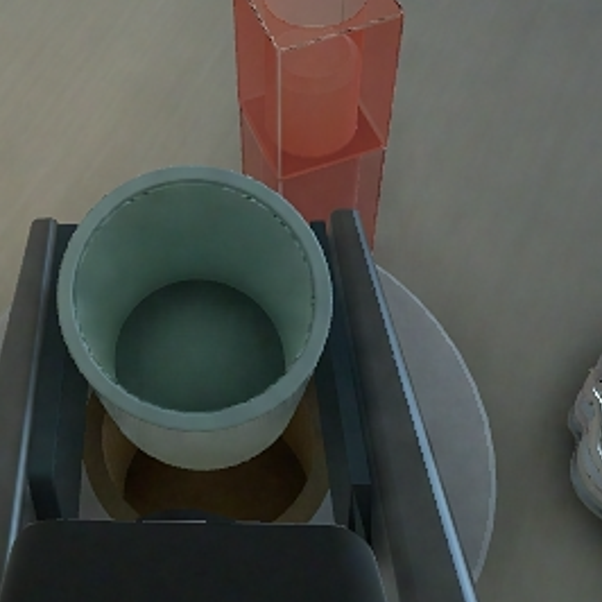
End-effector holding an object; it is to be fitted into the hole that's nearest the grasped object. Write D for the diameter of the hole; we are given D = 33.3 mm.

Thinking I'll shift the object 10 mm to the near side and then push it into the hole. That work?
No. Tilt the object's top 15.5 deg to the far side, pivoting on its leading end. Then make that move, and push it straight in.
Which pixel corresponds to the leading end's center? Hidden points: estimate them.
(199, 366)
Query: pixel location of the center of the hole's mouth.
(206, 433)
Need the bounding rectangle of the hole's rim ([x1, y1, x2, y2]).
[102, 338, 314, 541]
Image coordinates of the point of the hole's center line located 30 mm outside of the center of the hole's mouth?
(194, 346)
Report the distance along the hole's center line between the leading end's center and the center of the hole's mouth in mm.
4 mm
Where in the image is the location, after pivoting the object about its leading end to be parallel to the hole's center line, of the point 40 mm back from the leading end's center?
(180, 229)
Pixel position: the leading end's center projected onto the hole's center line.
(204, 422)
